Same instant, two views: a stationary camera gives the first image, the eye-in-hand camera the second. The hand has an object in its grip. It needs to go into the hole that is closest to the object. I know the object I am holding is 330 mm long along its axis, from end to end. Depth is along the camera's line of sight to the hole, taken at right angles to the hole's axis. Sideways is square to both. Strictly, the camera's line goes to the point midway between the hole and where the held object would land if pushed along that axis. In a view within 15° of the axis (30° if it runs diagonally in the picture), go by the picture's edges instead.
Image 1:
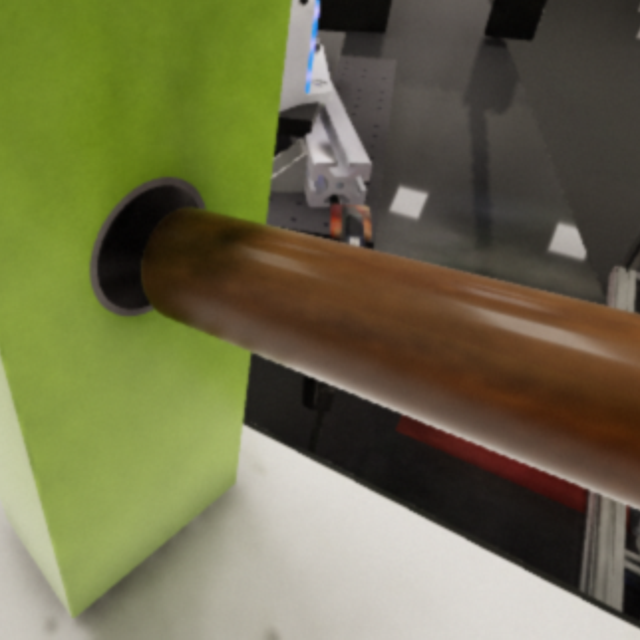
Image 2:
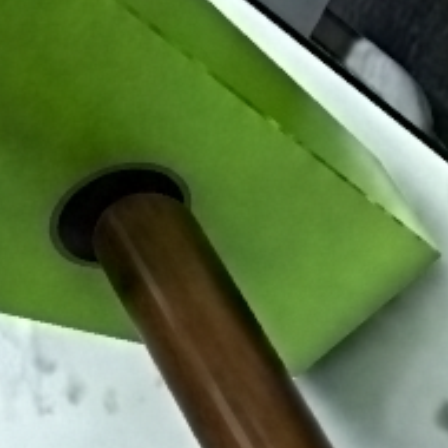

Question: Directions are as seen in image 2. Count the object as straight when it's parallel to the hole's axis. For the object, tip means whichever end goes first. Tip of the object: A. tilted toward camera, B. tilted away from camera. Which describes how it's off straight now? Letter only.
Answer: B
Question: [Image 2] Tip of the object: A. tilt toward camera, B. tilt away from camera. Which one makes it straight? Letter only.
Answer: A
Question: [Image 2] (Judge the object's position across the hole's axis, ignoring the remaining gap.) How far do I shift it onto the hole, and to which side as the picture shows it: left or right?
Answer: 1.5 mm to the left
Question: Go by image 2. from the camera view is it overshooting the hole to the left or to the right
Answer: to the right
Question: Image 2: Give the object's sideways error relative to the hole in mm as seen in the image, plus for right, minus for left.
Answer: +1.5 mm
